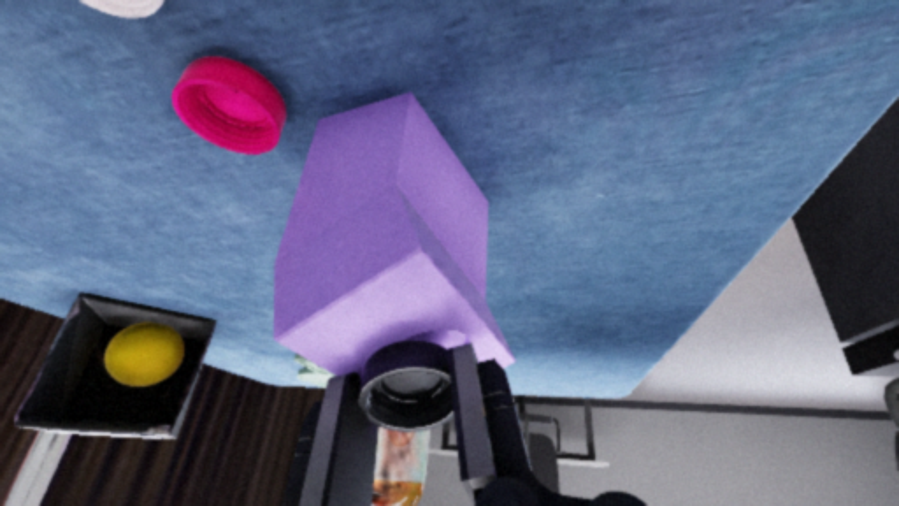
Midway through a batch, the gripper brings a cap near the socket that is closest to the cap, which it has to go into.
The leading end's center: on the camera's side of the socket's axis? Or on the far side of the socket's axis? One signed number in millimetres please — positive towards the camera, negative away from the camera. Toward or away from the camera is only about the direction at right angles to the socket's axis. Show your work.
Leading end at x=411, y=371, socket at x=427, y=361
Gap along the axis ≈ 3.3 mm
Pushed straight in, it lands at x=409, y=362
Its miss has a component of 5.1 px towards the camera
Scale that way ≈ 1.84 px/mm
Offset = 5.1 / 1.84 = 2.8 mm
So: +2.8

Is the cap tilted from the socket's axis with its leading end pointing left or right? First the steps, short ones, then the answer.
Leading end at x=411, y=371
10 mm back along its center line: x=412, y=401
If it were straight, that would be at x=420, y=401
The difference has a component of 7.5 px left
At about 3.66 px/mm, that's 7.5 / 3.66 = 2.0 mm
Its tail end leans asin(2.0 / 10) = 12° that way, so its leading end points right
So: Right

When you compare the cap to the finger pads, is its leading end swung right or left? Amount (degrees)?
0°

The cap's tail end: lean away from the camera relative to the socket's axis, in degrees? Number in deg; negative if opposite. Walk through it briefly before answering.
If it were straight, the cap would be seen about 58° from end-on
It's seen about 51° from end-on
Its tail end leans 58 - 51 = 7° towards the camera, so its leading end points away from the camera
So: -7
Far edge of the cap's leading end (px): x=419, y=400
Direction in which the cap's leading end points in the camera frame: [-0.09, -0.57, 0.82]
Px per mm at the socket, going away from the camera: 1.8
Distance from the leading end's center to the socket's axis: 6.0 mm
